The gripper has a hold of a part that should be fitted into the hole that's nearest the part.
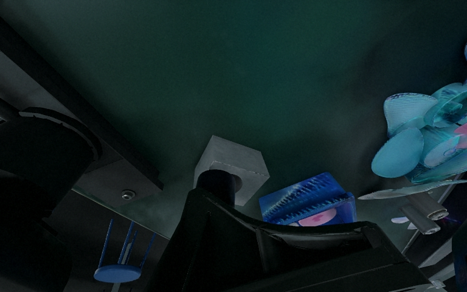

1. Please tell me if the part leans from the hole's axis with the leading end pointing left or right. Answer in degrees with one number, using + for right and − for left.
9

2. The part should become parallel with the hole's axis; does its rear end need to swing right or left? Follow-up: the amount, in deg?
9° right
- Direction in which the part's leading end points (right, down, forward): [0.04, -0.68, 0.73]

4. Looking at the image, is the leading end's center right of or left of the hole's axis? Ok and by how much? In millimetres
9.1 mm left

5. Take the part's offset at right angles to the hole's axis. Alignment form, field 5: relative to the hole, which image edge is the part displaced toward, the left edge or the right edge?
Left edge
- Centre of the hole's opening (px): (225, 185)

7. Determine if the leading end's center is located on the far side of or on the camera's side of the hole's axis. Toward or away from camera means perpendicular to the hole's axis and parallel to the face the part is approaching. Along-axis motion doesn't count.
Camera's side

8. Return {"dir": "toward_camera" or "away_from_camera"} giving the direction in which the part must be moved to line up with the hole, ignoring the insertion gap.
{"dir": "away_from_camera"}
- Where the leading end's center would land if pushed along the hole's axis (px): (216, 171)
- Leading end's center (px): (216, 180)
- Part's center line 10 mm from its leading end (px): (215, 189)
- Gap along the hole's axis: 12.5 mm
